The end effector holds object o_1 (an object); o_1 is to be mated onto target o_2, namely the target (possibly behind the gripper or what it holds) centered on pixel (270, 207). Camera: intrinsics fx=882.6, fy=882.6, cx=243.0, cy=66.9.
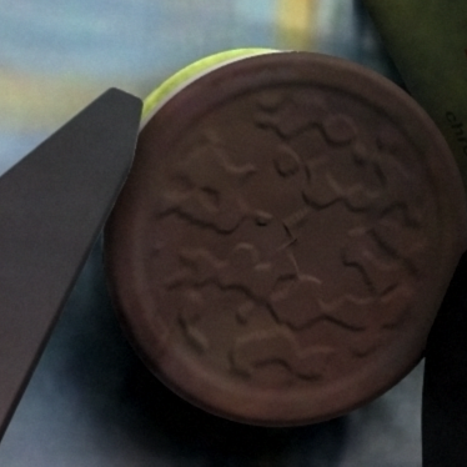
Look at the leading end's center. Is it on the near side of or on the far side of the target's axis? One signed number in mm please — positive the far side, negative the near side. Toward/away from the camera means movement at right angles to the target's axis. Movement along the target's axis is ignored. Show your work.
Leading end at [282, 229], target at [270, 207]
Gap along the axis ≈ 10.7 mm
Pushed straight on, it lands at [251, 231]
Its miss has a component of 20.9 px to the near side
Scale that way ≈ 6.78 px/mm
Offset = 20.9 / 6.78 = 3.1 mm
So: -3.1
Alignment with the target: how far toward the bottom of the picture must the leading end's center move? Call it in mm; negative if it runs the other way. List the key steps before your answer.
Leading end at [282, 229], target at [270, 207]
Gap along the axis ≈ 10.7 mm
Pushed straight on, it lands at [251, 231]
Its miss has a component of 22.4 px toward the bottom of the picture
Scale that way ≈ 7.4 px/mm
Offset = 22.4 / 7.4 = 3.0 mm
So: -3.0
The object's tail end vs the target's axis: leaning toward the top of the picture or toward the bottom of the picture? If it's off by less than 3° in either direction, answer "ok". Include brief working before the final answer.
Leading end at [282, 229]
10 mm back along its center line: [302, 248]
If it were straight, that would be at [315, 228]
The difference has a component of 18.9 px toward the bottom of the picture
At about 8.91 px/mm, that's 18.9 / 8.91 = 2.1 mm
Its tail end leans asin(2.1 / 10) = 12° that way, so its leading end points toward the top of the picture
So: down
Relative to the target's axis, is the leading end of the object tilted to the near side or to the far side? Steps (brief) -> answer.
Leading end at [282, 229]
10 mm back along its center line: [302, 248]
If it were straight, that would be at [315, 228]
The difference has a component of 13.3 px to the near side
At about 7.97 px/mm, that's 13.3 / 7.97 = 1.7 mm
Its tail end leans asin(1.7 / 10) = 10° that way, so its leading end points to the far side
So: far side
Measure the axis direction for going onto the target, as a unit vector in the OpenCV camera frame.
[-0.35, 0.19, 0.92]
